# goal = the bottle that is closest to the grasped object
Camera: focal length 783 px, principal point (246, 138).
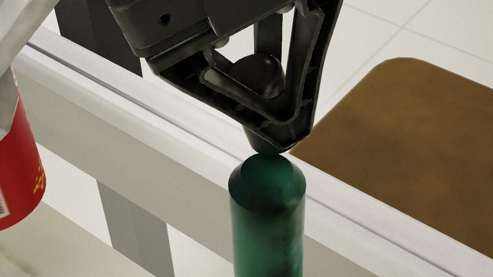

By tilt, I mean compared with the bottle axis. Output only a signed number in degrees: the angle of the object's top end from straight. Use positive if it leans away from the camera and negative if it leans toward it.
-2
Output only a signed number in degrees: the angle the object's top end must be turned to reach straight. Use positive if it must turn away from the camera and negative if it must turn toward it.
2
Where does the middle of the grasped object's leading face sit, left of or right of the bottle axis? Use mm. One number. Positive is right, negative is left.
+3
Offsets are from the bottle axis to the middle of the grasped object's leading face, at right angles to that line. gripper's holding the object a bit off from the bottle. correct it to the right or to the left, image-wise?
to the left
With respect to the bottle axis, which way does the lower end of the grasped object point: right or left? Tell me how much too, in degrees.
right, 16°
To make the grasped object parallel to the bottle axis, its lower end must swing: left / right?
left
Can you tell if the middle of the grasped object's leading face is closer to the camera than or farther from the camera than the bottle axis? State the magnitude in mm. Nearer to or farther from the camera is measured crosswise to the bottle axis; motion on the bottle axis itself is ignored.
farther, 15 mm
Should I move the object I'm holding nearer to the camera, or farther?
I should move it nearer.
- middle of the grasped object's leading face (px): (276, 133)
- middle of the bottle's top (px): (266, 171)
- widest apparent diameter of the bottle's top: 56 px
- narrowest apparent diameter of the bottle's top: 41 px
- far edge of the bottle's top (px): (266, 150)
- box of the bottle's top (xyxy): [238, 150, 294, 192]
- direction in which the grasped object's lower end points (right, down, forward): [0.29, 0.66, 0.69]
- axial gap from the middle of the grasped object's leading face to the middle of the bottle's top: 4 mm
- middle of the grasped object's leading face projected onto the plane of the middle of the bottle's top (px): (276, 140)
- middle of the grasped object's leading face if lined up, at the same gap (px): (266, 163)
